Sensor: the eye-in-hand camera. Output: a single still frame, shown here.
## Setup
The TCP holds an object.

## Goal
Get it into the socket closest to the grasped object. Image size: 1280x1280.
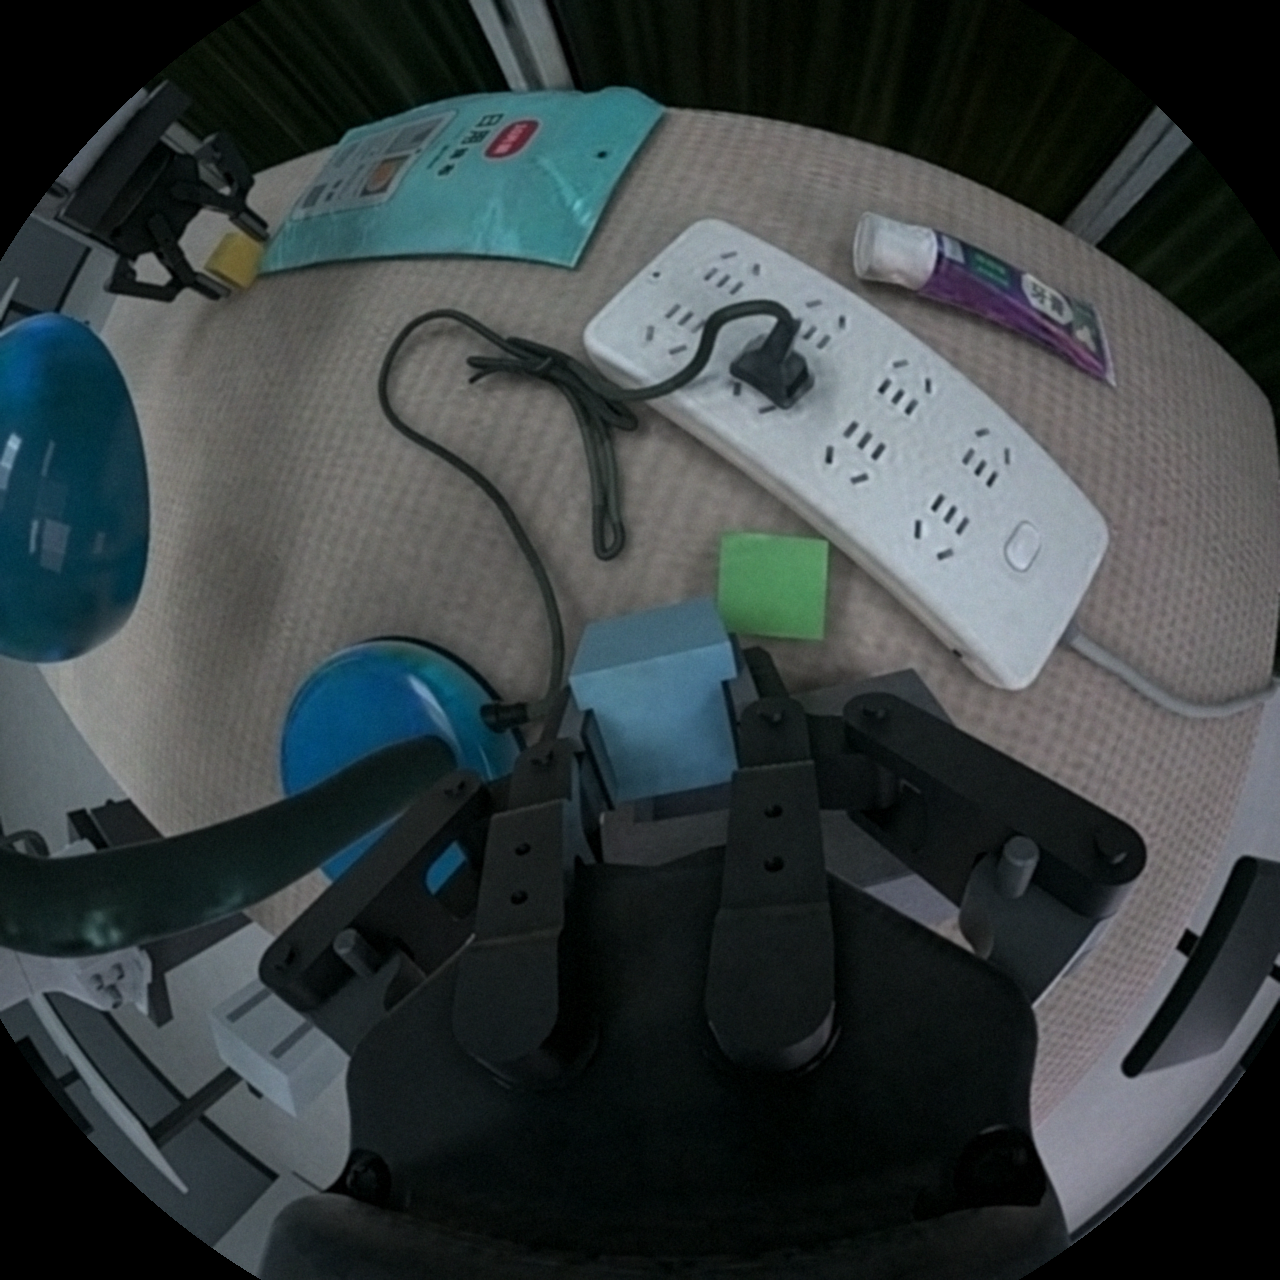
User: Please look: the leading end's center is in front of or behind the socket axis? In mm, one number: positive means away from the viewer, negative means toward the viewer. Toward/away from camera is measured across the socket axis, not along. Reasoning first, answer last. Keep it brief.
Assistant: Leading end at (679, 751), socket at (696, 770)
Gap along the axis ≈ 14.7 mm
Pushed straight in, it lands at (690, 789)
Its miss has a component of 17.2 px toward the viewer
Scale that way ≈ 2.27 px/mm
Offset = 17.2 / 2.27 = 7.6 mm
Answer: -7.6
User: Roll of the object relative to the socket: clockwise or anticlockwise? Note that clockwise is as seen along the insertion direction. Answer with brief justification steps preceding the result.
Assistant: Across its leading end, its midline runs from (616, 763) to (743, 738)
Matched to the socket, that would run from (616, 761) to (744, 739)
So it's rolled about 2° anticlockwise
Answer: anticlockwise
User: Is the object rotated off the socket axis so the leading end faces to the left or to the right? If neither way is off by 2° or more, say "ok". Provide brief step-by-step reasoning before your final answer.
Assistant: Leading end at (679, 751)
30 mm back along its center line: (655, 651)
If it were straight, that would be at (654, 656)
The difference has a component of 2.3 px to the right
At about 4.15 px/mm, that's 2.3 / 4.15 = 0.6 mm
Its back end leans asin(0.6 / 30) = 1° that way, so its leading end points to the left
Answer: ok
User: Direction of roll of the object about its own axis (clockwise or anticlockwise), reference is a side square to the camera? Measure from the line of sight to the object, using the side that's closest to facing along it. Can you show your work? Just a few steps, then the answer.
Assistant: Across its leading end, its midline runs from (616, 763) to (743, 738)
Square to the camera, that would run from (616, 766) to (742, 735)
So it's rolled about 5° clockwise
Answer: clockwise
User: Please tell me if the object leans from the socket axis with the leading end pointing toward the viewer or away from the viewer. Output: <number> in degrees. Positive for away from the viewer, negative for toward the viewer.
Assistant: -4
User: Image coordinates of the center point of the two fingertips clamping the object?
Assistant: (665, 690)
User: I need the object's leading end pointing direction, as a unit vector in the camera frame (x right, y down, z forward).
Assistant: [0.23, 0.90, 0.36]
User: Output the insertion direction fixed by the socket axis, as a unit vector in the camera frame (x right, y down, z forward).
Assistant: [0.25, 0.87, 0.43]
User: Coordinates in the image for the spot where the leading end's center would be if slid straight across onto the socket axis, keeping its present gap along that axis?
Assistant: (687, 732)
